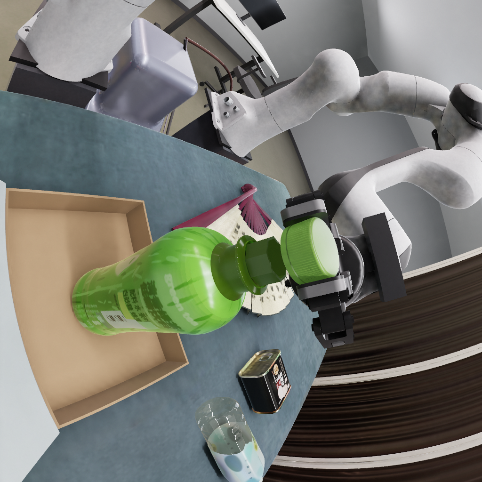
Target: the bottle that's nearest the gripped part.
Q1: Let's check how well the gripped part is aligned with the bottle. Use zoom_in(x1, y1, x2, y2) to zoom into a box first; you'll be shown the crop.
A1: zoom_in(240, 210, 350, 320)
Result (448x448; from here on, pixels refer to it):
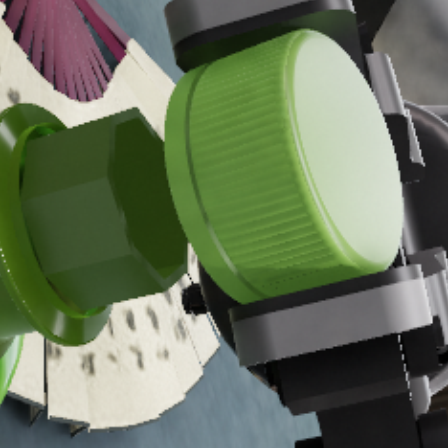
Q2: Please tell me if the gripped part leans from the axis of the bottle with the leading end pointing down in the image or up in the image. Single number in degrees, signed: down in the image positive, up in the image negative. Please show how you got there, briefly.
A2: Leading end at [237, 185]
10 mm back along its center line: [308, 162]
If it were straight, that would be at [314, 163]
The difference has a component of 2.9 px up in the image
At about 8.56 px/mm, that's 2.9 / 8.56 = 0.3 mm
Its tail end leans asin(0.3 / 10) = 2° that way, so its leading end points down in the image
So: 2
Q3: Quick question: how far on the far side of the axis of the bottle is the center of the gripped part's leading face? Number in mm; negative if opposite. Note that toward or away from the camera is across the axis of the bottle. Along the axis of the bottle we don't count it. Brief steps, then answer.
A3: Leading end at [237, 185], bottle at [151, 196]
Gap along the axis ≈ 12.2 mm
Pushed straight on, it lands at [147, 210]
Its miss has a component of 7.7 px toward the camera
Scale that way ≈ 2.91 px/mm
Offset = 7.7 / 2.91 = 2.6 mm
So: -2.6
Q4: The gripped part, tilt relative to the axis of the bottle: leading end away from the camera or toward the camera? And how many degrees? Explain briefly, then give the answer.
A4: If it were straight, the gripped part would be seen about 73° from end-on
It's seen about 61° from end-on
Its tail end leans 73 - 61 = 12° toward the camera, so its leading end points away from the camera
So: Away, 12°
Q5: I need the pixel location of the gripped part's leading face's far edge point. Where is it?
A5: [288, 169]
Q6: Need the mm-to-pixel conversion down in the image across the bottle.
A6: 7.8
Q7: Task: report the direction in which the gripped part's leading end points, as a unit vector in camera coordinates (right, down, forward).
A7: [-0.70, 0.30, 0.64]
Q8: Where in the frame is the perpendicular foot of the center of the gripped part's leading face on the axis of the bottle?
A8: [239, 171]
